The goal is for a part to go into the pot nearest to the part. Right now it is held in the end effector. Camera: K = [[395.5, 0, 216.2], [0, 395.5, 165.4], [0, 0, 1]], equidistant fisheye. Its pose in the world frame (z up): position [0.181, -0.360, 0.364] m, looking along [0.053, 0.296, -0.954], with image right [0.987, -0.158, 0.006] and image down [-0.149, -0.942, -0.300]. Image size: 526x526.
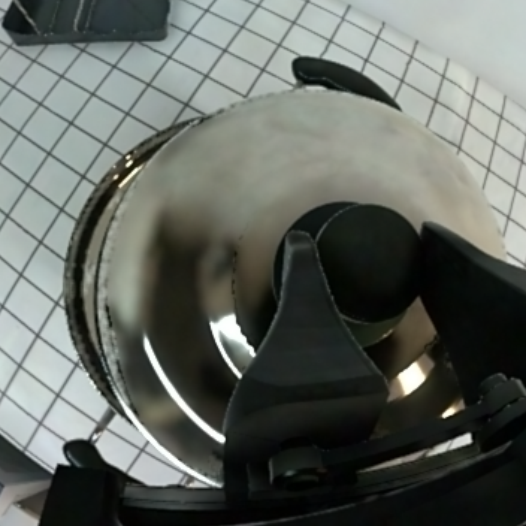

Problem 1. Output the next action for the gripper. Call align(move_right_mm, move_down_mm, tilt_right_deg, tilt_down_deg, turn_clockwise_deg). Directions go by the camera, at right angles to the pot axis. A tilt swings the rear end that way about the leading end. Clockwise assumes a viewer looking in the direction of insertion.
align(-30.0, -2.6, 1, 6, 0)

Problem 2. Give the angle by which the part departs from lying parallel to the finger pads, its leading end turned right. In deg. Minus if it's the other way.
-1

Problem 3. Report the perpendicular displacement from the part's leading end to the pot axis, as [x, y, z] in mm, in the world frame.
[-29.2, 7.3, 0.0]

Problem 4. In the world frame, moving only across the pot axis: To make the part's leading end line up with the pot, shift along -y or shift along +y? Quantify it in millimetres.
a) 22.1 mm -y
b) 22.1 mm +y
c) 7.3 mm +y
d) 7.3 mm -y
c

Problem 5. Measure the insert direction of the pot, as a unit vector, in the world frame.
[0.00, 0.00, -1.00]

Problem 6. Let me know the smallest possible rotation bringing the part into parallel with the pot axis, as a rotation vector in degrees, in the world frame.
[6, 0, 0]
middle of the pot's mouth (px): (247, 287)
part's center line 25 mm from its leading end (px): (331, 284)
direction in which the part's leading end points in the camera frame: [0.02, 0.39, 0.92]

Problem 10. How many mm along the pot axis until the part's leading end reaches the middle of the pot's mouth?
Hard to tell from nearly end-on: roughly 38 to 63 mm. A look from the side would settle it.
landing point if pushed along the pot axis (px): (297, 289)
